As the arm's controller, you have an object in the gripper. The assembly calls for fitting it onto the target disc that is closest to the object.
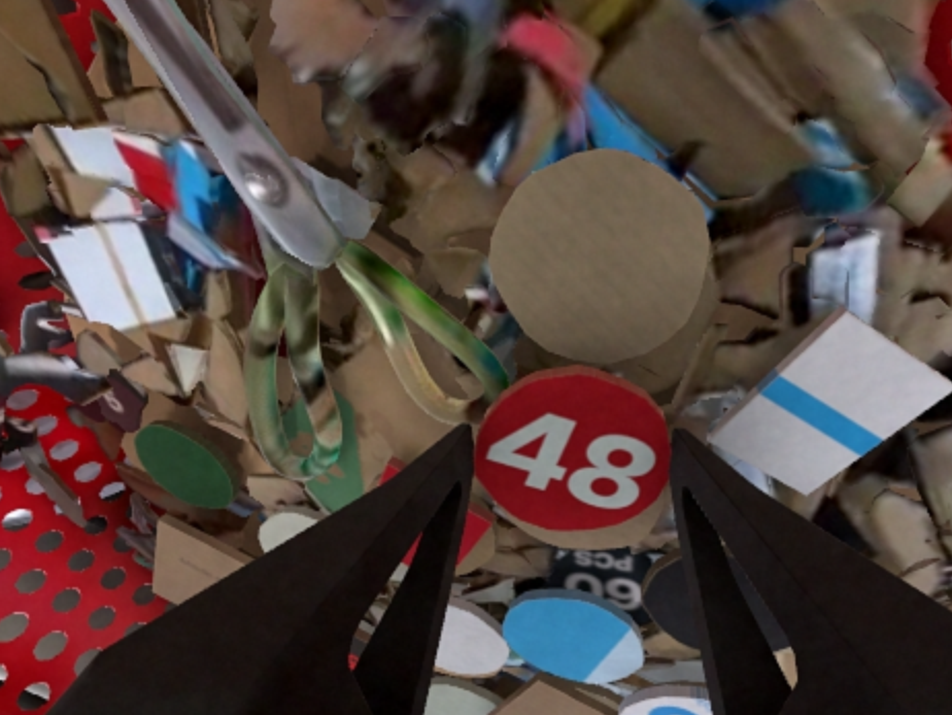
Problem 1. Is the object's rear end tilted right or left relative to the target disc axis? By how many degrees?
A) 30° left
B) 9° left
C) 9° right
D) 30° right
C
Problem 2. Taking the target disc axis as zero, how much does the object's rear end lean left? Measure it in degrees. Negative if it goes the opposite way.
-9
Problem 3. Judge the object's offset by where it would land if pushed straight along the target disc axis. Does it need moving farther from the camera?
Yes.
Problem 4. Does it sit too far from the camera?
No.
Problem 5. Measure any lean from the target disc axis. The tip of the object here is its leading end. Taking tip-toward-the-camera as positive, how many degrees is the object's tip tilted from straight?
-2 degrees
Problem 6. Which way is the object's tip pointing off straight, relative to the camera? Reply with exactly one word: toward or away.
away
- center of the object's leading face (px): (570, 451)
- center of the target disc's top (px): (573, 487)
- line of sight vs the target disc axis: 47°
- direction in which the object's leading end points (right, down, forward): [0.03, -0.44, 0.90]
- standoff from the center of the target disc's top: 8 mm
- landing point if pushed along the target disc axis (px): (575, 433)
